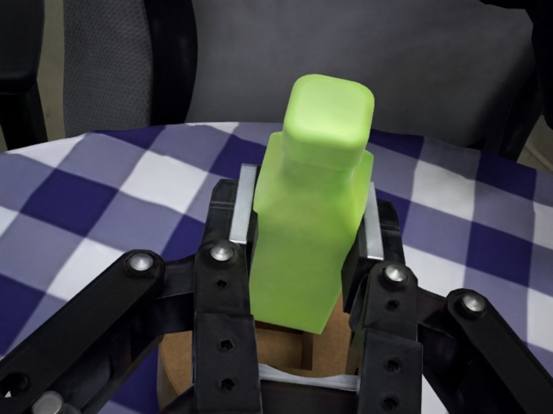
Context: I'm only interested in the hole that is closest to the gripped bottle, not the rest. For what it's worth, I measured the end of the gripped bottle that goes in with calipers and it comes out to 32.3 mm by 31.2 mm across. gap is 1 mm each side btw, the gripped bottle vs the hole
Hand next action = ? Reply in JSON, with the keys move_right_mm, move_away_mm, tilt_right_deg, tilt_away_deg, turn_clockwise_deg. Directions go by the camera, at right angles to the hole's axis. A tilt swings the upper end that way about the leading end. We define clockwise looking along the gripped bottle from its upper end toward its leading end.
{"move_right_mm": 0.6, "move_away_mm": 1.9, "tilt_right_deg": 2, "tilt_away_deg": 14, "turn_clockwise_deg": -7}
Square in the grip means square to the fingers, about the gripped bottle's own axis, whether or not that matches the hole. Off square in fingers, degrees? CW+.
+6°
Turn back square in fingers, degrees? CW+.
-6°
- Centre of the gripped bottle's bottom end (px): [287, 291]
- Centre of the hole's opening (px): [275, 331]
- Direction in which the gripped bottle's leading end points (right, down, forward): [-0.07, 0.48, 0.88]
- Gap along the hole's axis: 36 mm
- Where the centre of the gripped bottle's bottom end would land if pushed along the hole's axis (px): [273, 334]
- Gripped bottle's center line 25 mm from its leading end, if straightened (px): [299, 254]
